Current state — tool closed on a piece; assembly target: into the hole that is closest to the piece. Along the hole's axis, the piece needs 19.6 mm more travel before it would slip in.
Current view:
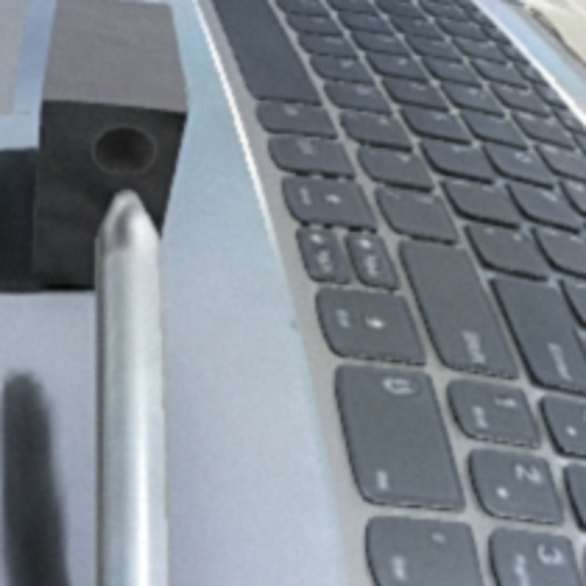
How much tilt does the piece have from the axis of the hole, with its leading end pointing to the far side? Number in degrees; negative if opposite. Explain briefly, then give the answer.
If it were straight, the piece would be seen about 33° from end-on
It's seen about 46° from end-on
Its tail end leans 46 - 33 = 13° to the far side, so its leading end points to the near side
Answer: -13
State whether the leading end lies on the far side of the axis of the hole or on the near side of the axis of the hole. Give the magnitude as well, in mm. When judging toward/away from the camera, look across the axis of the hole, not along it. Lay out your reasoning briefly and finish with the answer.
Leading end at (125, 192), hole at (124, 150)
Gap along the axis ≈ 19.6 mm
Pushed straight in, it lands at (124, 126)
Its miss has a component of 24.5 px to the near side
Scale that way ≈ 5.29 px/mm
Offset = 24.5 / 5.29 = 4.6 mm
Answer: near side, 4.6 mm
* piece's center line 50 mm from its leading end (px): (132, 538)
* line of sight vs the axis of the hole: 30 degrees
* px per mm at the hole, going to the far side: 5.2
